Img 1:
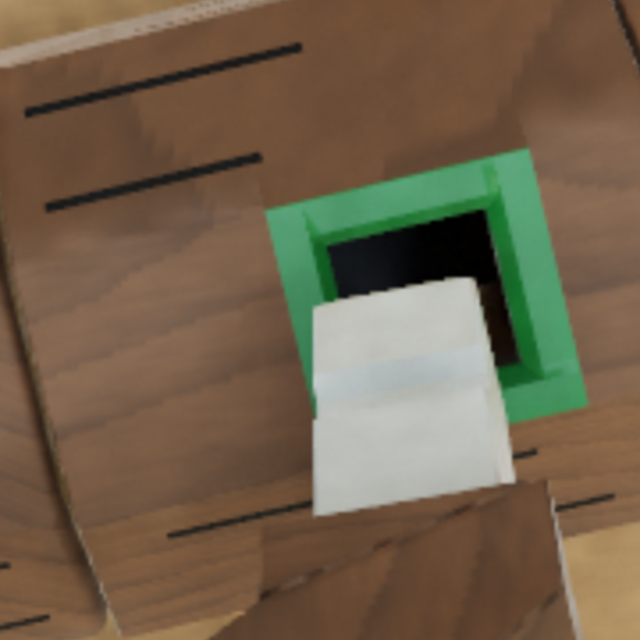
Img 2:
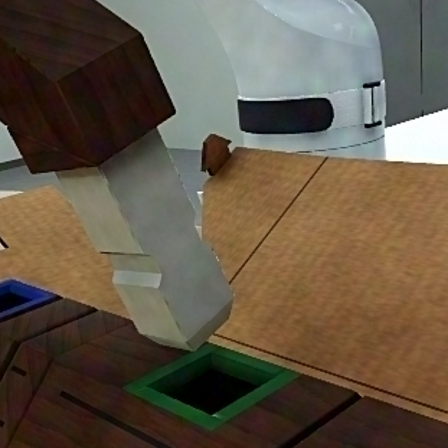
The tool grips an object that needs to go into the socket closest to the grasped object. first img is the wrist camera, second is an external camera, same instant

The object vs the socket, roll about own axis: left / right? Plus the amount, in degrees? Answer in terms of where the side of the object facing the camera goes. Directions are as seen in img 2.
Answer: 0°
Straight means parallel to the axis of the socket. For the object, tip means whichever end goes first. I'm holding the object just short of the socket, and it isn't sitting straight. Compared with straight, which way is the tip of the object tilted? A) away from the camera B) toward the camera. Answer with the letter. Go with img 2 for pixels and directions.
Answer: A
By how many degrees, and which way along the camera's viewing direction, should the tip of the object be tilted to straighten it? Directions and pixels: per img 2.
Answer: 5° toward the camera
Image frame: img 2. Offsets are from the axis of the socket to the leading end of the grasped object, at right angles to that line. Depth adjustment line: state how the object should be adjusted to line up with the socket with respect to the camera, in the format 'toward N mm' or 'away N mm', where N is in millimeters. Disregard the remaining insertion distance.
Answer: toward 1.7 mm
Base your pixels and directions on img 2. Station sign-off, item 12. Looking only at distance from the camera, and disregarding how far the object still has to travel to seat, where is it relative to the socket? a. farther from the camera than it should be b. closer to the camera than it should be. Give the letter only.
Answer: a
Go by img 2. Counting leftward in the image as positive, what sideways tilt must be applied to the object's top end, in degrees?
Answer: -17°
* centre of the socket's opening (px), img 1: x=426, y=308
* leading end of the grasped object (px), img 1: x=407, y=338
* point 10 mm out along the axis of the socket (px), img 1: x=441, y=334
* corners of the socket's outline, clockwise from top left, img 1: x=317, y=242, x=494, y=200, x=534, y=374, x=359, y=415
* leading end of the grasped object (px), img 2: x=194, y=332
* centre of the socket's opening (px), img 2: x=211, y=381
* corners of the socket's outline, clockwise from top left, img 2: x=150, y=385, x=211, y=353, x=272, y=376, x=211, y=413
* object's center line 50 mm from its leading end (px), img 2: x=51, y=40
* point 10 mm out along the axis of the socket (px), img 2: x=204, y=324
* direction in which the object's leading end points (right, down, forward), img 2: [0.41, 0.84, 0.35]
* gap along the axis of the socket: 8.1 mm
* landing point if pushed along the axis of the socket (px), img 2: x=200, y=377
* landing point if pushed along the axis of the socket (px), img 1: x=396, y=317
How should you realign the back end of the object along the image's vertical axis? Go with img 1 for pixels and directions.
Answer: Tilt it up
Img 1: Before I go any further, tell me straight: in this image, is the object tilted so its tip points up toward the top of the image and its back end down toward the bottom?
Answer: Yes
